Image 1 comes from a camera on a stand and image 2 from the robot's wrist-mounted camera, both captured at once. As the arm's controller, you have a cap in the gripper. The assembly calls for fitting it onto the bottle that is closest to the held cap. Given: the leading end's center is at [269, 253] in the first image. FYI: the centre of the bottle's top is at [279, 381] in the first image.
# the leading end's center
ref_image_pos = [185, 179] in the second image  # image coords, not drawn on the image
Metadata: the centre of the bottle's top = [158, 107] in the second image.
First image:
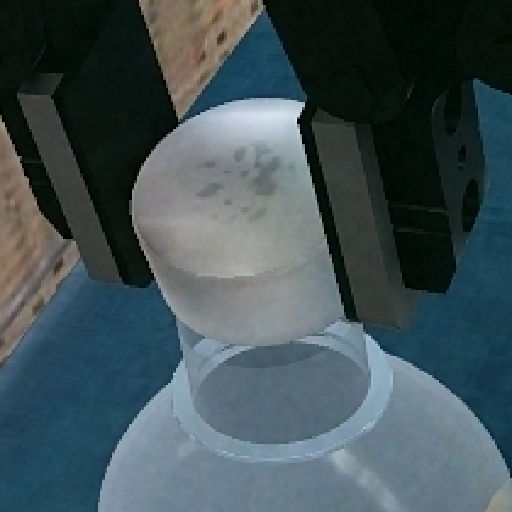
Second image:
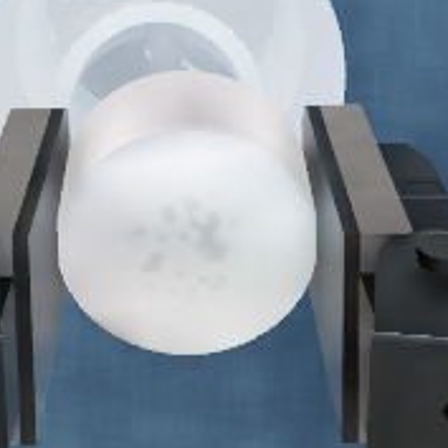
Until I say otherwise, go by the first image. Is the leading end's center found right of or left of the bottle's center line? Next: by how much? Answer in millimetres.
1.5 mm right

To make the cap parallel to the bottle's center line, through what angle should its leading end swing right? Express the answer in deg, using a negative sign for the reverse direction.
-7

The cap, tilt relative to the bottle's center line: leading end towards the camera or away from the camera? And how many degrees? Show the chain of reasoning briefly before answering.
Leading end at [269, 253]
10 mm back along its center line: [252, 206]
If it were straight, that would be at [259, 192]
The difference has a component of 10.4 px towards the camera
At about 4.54 px/mm, that's 10.4 / 4.54 = 2.3 mm
Its back end leans asin(2.3 / 10) = 13° that way, so its leading end points away from the camera
So: 13° away

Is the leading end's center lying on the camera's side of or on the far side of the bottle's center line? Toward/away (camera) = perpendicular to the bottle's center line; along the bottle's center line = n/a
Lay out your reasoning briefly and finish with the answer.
Leading end at [269, 253], bottle at [279, 381]
Gap along the axis ≈ 26.4 mm
Pushed straight on, it lands at [293, 402]
Its miss has a component of 22.4 px towards the camera
Scale that way ≈ 4.78 px/mm
Offset = 22.4 / 4.78 = 4.7 mm
So: camera's side
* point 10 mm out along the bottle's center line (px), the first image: [270, 327]
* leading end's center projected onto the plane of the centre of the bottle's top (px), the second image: [182, 131]

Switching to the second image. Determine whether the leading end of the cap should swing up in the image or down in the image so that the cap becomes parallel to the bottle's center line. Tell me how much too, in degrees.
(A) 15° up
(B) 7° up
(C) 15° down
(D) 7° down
C

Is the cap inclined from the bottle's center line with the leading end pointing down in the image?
no
